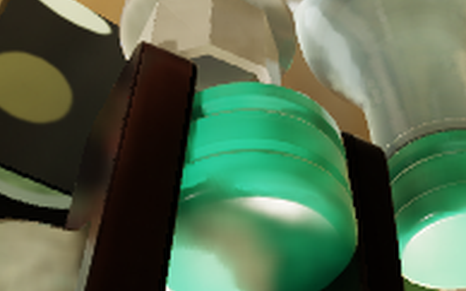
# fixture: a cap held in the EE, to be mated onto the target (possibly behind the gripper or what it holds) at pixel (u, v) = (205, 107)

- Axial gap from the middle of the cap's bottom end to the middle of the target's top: 4 mm
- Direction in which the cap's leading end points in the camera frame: [-0.06, -0.70, 0.72]
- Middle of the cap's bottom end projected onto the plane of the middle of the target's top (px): (248, 135)
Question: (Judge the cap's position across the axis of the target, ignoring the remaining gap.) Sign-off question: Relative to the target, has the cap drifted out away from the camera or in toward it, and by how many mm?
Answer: Out away from the camera, 5 mm
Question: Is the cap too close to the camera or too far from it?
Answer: Too far
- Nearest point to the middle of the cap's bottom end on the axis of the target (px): (203, 127)
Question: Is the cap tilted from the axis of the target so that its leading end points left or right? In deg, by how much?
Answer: 1° left
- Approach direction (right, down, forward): [-0.05, -0.70, 0.71]
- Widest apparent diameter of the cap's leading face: 192 px
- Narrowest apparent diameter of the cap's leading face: 135 px
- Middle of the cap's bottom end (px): (248, 154)
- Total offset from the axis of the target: 8 mm
